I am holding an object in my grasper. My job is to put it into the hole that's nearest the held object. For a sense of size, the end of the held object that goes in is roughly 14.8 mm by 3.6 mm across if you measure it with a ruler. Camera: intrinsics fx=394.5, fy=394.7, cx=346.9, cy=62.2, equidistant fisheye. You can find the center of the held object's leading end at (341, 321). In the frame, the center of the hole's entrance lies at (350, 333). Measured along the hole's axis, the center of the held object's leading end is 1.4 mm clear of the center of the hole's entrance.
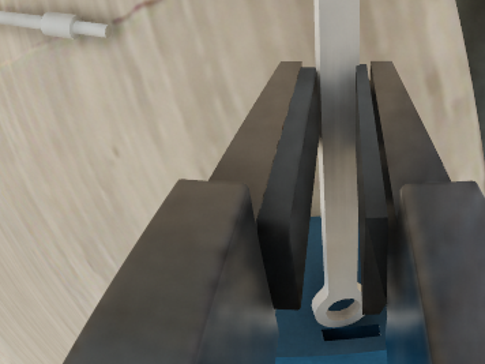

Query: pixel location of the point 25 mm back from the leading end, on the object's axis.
(339, 258)
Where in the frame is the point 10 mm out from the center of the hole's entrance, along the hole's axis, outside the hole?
(346, 309)
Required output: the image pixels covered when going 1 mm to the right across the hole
3.8
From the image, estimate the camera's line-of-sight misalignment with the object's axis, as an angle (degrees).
37 degrees
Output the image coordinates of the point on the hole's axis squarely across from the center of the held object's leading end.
(349, 330)
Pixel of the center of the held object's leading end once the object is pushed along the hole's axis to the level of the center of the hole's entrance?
(342, 324)
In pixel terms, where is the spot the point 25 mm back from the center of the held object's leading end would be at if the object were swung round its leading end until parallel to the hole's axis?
(329, 255)
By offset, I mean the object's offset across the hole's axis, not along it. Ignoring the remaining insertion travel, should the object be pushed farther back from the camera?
No.
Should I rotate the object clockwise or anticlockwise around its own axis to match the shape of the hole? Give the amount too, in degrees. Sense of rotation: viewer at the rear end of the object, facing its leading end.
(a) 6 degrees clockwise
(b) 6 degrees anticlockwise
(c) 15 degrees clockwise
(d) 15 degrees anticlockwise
c
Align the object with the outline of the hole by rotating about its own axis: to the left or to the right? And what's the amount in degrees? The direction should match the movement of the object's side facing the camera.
left, 15 degrees
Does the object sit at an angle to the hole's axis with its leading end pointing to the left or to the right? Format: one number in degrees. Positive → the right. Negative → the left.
-5
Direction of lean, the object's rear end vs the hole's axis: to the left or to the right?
right
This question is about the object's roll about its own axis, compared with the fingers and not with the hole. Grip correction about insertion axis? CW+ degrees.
+17°
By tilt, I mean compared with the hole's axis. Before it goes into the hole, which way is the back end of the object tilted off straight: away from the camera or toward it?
The back end is tilted 4° toward the camera.
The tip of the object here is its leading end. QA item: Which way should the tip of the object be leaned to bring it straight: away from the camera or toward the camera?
The tip should be leaned 4° toward the camera.
